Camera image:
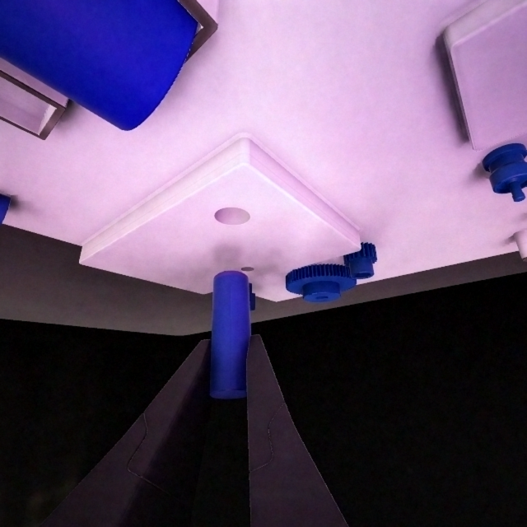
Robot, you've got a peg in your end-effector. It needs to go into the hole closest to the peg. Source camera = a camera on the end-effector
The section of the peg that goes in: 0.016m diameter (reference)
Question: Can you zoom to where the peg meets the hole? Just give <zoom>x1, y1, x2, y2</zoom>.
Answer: <zoom>50, 130, 370, 450</zoom>
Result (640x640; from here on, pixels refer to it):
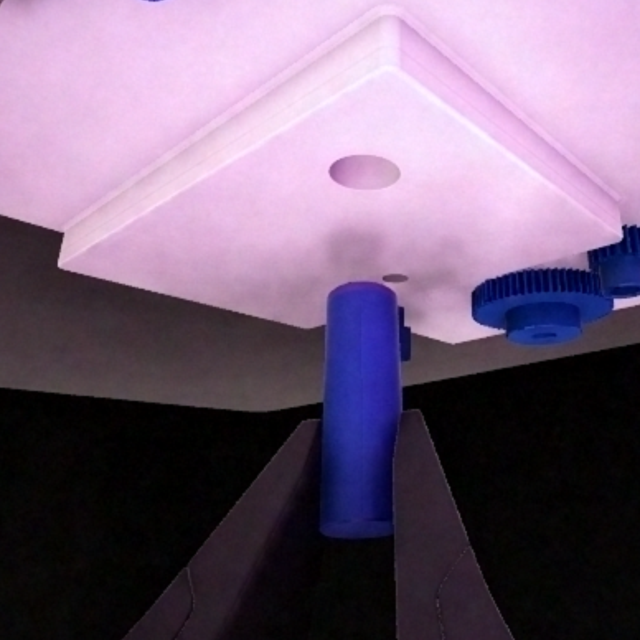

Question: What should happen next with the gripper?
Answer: Tilt the peg's tail end 13° farther from the camera, pivoting on its leading end. Move the peg 5 mm closer to the camera. Then push it straight in.
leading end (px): (362, 298)
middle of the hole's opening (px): (364, 174)
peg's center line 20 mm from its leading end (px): (362, 380)
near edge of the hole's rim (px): (365, 155)
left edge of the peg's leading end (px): (326, 298)
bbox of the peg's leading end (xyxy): [326, 279, 397, 316]
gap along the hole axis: 30 mm
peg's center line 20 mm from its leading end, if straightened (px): (360, 386)
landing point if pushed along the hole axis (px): (364, 184)
